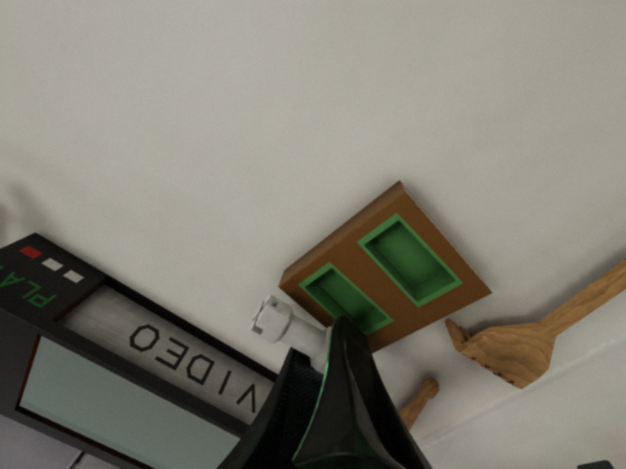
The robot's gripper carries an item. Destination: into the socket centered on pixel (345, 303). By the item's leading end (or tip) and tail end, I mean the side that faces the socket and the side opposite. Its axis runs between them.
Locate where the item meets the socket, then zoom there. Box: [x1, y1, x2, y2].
[190, 170, 460, 440]
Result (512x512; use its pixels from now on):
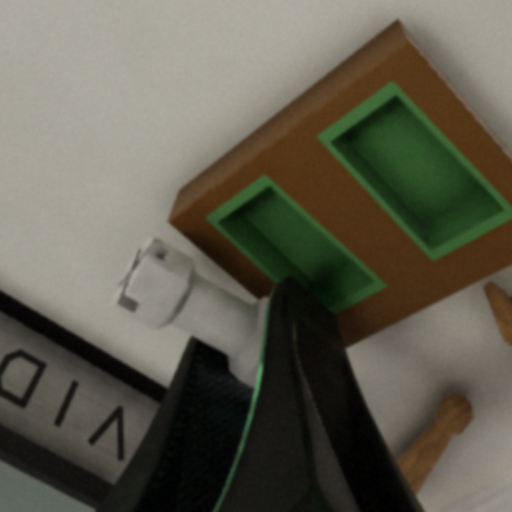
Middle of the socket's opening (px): (295, 253)
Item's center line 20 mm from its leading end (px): (199, 337)
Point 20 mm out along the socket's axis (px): (293, 304)
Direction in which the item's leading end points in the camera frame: [0.12, -0.48, 0.87]
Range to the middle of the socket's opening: 16.7 cm
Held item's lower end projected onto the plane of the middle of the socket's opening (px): (218, 250)
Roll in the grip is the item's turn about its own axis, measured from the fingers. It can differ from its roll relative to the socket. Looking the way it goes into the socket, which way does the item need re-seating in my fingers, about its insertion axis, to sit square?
Clockwise
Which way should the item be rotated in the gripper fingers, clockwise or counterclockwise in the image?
Clockwise
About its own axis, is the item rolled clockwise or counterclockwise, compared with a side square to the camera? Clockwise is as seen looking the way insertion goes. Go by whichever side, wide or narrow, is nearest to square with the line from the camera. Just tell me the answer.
Clockwise
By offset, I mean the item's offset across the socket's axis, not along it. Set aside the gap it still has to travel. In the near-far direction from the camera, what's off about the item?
It's too far from the camera.
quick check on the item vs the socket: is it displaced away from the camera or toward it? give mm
away from the camera, 3.4 mm
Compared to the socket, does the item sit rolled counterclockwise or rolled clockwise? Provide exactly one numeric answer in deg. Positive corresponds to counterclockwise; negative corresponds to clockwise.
13
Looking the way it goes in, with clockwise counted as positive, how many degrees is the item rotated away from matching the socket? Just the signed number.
-13
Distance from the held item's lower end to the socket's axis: 23.5 mm
